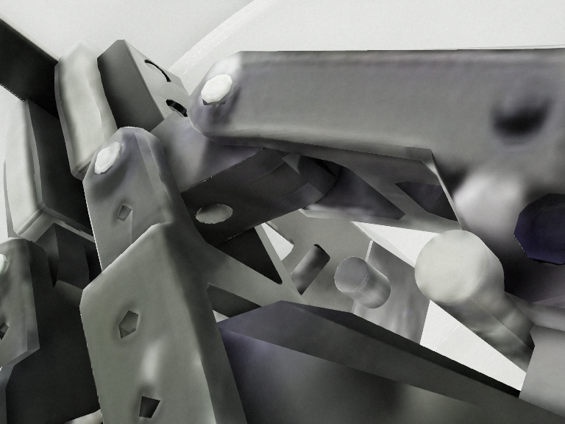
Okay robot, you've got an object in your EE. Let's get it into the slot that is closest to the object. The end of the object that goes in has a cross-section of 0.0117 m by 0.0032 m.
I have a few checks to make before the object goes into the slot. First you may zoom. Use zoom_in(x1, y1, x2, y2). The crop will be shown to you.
zoom_in(220, 210, 370, 360)
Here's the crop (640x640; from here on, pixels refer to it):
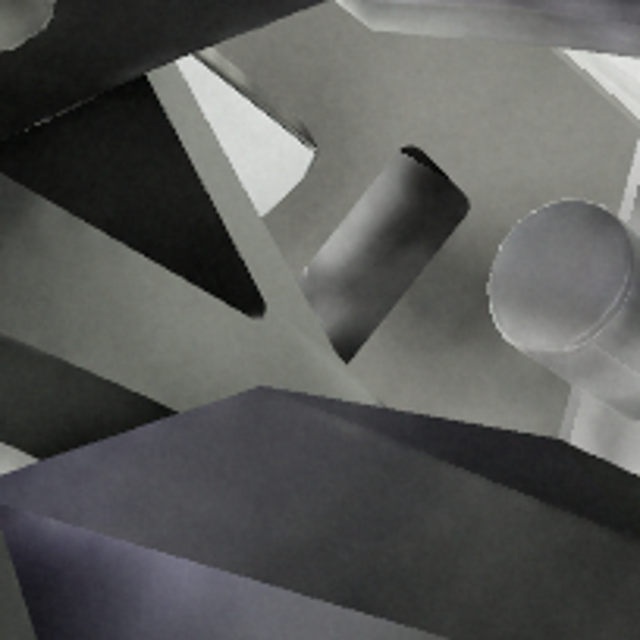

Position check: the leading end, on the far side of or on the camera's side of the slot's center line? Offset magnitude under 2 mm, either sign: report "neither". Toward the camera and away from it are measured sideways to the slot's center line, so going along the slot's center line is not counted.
far side

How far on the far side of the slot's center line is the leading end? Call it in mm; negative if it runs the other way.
4.5

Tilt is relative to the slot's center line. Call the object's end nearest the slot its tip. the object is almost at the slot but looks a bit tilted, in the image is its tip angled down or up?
its tip is angled down.

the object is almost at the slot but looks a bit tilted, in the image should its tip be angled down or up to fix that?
its tip should be angled up.

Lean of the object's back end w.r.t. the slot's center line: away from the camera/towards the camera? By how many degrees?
away, 3 degrees

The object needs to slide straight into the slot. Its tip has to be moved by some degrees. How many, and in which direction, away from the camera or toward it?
3 degrees, away from the camera.

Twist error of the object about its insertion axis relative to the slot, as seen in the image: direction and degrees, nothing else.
clockwise 9°

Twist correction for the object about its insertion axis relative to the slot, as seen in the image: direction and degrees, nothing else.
counterclockwise 9°

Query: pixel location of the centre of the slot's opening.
[360, 271]

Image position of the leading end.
[255, 200]

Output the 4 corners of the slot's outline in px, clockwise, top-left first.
[409, 136], [475, 204], [311, 410], [252, 336]

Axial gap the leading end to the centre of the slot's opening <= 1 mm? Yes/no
no

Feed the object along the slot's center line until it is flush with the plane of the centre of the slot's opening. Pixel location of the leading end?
[322, 236]

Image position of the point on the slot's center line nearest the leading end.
[293, 236]
